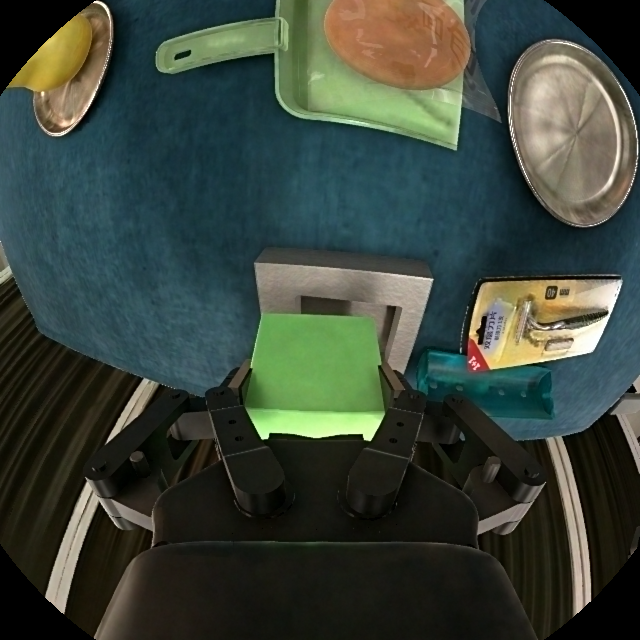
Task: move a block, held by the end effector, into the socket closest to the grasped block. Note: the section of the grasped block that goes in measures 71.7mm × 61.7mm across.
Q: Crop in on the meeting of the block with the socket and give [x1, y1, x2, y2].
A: [220, 230, 500, 510]
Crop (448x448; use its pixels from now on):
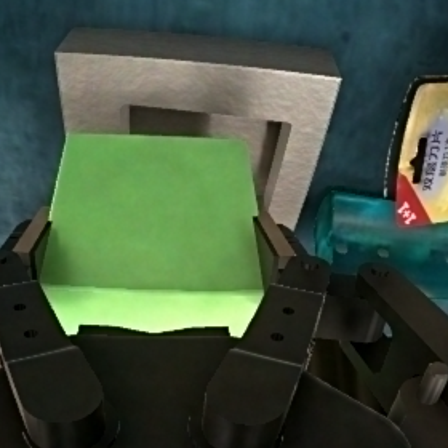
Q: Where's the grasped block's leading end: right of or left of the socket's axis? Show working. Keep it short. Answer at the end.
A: Leading end at (154, 184), socket at (199, 170)
Gap along the axis ≈ 19.9 mm
Pushed straight in, it lands at (161, 154)
Its miss has a component of 40.6 px left
Scale that way ≈ 2.11 px/mm
Offset = 40.6 / 2.11 = 19.2 mm
Answer: Left
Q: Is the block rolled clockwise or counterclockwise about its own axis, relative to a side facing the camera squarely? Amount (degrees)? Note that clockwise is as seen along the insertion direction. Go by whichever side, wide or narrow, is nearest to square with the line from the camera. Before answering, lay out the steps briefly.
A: Across its leading end, its midline runs from (74, 179) to (235, 187)
Square to the camera, that would run from (74, 178) to (234, 189)
So it's rolled about 2° counterclockwise
Answer: 2 degrees counterclockwise
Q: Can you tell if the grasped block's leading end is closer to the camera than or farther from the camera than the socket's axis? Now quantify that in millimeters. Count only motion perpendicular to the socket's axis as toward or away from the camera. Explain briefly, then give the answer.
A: Leading end at (154, 184), socket at (199, 170)
Gap along the axis ≈ 19.9 mm
Pushed straight in, it lands at (161, 154)
Its miss has a component of 8.8 px closer to the camera
Scale that way ≈ 1.58 px/mm
Offset = 8.8 / 1.58 = 5.6 mm
Answer: 5.6 mm closer
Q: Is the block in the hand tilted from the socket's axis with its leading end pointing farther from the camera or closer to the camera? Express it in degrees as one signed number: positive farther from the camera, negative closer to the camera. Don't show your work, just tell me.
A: -5
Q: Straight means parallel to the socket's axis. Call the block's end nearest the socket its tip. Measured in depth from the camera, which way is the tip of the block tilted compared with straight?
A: Toward the camera
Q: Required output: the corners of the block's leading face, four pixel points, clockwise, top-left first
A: (65, 129), (246, 137), (226, 226), (82, 219)
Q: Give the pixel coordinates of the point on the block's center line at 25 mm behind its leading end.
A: (151, 231)
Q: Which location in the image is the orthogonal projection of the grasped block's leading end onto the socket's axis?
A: (196, 199)
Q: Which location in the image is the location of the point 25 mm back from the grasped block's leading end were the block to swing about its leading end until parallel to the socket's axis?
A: (145, 227)
